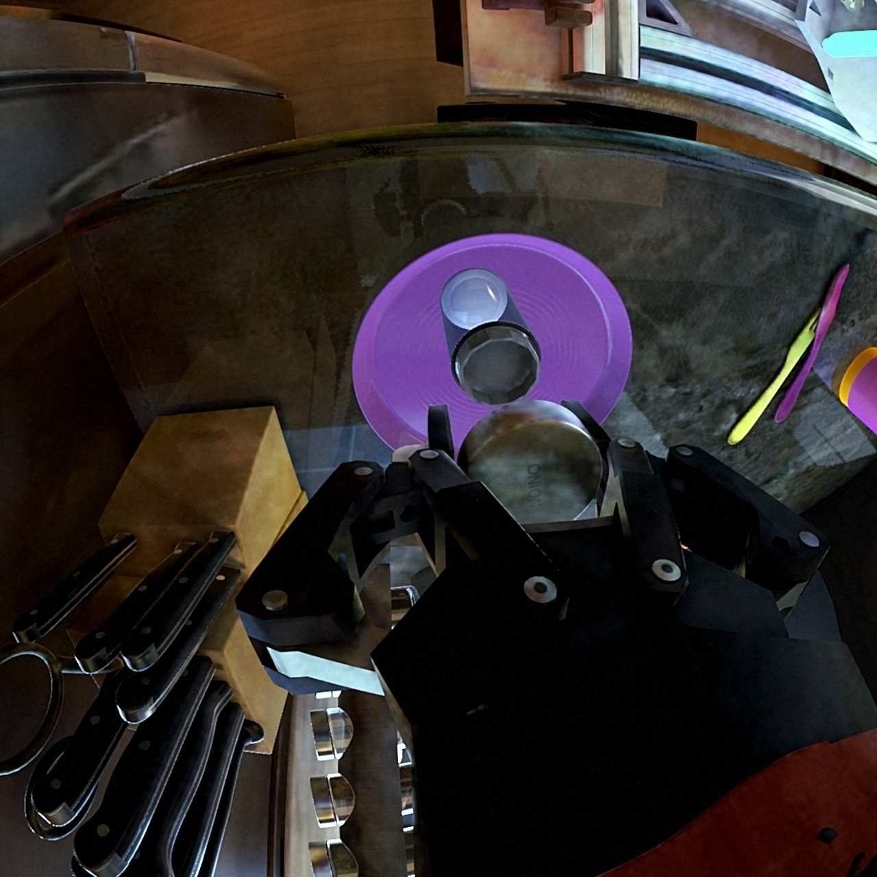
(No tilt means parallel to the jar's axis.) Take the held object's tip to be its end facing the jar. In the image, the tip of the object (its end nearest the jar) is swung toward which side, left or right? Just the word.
left
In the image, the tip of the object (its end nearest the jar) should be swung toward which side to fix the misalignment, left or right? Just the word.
right
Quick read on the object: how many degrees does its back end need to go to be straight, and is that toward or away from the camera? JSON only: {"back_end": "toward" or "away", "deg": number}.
{"back_end": "away", "deg": 10}
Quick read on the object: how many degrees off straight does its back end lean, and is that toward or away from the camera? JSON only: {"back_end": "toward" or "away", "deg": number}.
{"back_end": "toward", "deg": 10}
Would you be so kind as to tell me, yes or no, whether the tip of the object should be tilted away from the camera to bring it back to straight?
No
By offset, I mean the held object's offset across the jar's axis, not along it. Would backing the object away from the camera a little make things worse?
No
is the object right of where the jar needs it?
no
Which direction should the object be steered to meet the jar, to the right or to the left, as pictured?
It should be steered to the right.
